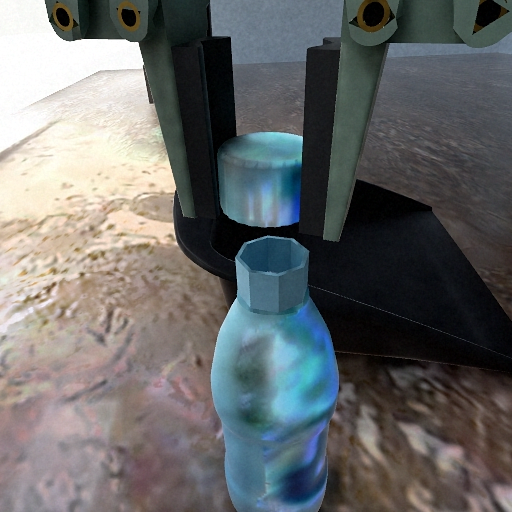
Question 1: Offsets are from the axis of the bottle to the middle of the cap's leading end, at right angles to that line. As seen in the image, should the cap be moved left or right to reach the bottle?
Right
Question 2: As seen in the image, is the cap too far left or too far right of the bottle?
Too far left
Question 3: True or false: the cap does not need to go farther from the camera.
True
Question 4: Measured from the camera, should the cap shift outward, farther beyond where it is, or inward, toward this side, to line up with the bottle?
Inward
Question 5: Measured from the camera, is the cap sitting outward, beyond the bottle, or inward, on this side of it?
Outward
